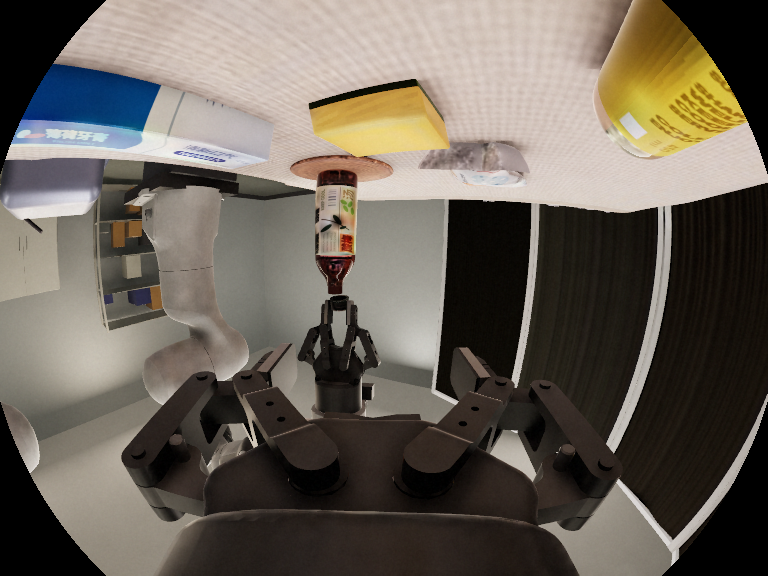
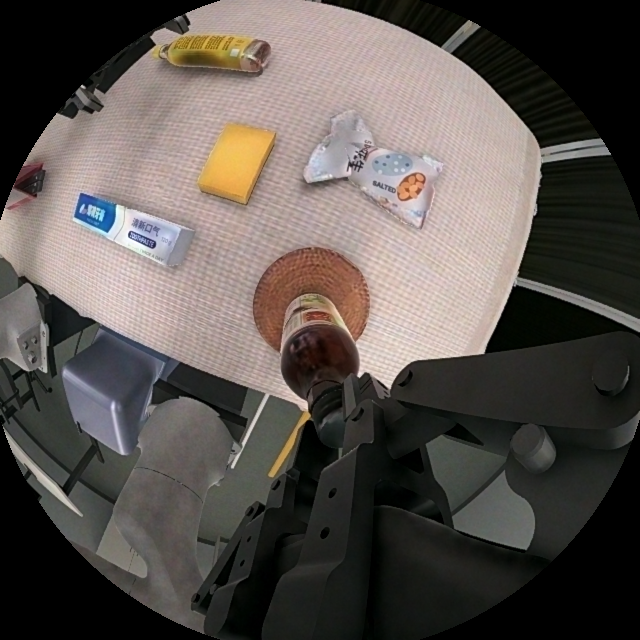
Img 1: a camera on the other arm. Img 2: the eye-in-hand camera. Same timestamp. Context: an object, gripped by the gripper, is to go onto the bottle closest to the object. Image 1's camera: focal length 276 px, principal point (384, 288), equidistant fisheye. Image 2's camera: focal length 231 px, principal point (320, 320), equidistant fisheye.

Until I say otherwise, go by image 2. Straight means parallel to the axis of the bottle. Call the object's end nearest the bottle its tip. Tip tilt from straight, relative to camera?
4° toward the camera.
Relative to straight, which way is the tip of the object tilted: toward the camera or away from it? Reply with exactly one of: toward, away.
toward
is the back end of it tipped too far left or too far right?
right
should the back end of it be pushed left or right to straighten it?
left
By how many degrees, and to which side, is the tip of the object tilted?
7° to the left
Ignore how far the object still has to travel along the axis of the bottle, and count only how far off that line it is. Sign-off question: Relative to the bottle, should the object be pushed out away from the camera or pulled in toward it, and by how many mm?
Out away from the camera, 7 mm
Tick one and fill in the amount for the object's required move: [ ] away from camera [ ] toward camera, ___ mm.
Away from camera, 7 mm
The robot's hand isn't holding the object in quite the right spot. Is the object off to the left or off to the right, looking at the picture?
It's off to the right.
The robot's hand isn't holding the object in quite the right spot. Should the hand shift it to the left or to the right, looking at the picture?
It should shift it to the left.
